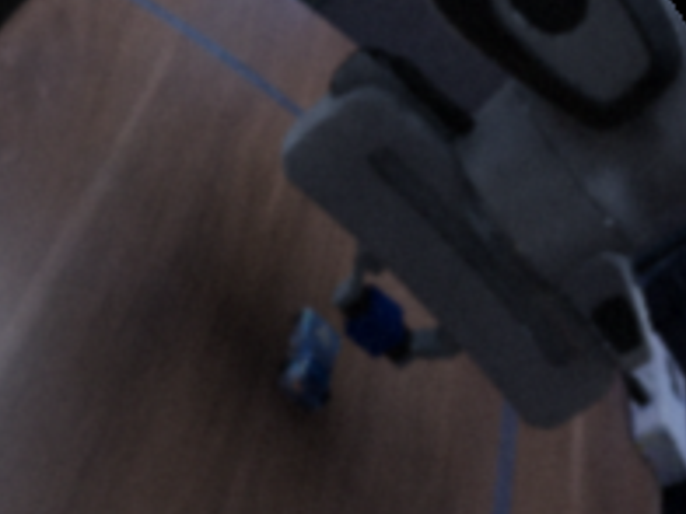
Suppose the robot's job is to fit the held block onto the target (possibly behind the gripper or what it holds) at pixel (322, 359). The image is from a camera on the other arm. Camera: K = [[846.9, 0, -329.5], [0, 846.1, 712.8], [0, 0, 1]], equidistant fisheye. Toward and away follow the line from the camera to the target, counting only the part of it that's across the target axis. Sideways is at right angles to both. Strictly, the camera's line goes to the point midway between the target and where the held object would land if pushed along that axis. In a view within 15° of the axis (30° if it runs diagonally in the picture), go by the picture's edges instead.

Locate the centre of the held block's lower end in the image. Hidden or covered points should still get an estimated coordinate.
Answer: (360, 331)
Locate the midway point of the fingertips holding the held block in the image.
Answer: (364, 331)
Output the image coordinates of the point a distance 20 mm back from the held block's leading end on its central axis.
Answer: (382, 315)
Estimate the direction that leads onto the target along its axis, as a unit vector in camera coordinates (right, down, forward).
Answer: [-0.01, 0.10, 0.99]
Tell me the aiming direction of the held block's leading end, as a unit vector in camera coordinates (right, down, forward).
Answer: [0.00, 0.08, 1.00]
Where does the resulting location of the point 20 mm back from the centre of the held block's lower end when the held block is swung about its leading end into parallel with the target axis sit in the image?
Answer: (382, 315)
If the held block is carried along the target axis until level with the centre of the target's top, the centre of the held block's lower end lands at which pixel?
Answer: (326, 355)
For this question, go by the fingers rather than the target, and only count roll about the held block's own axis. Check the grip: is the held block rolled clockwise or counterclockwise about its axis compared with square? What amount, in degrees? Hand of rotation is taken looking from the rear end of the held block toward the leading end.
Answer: Hard to tell from this view: somewhere between 16° clockwise and 19° counterclockwise. I'd look again from closer, or from another side.
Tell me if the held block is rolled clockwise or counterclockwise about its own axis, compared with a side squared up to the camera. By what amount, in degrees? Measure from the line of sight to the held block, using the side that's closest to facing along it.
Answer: Can't tell exactly from this view: somewhere between 22° counterclockwise and 58° counterclockwise. A closer look or another angle would help.
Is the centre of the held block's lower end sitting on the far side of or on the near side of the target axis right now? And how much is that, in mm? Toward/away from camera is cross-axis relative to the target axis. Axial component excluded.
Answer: Can't tell exactly from this view: somewhere between 1 mm to the far side and 17 mm to the far side. I'd look again from closer, or from another side.
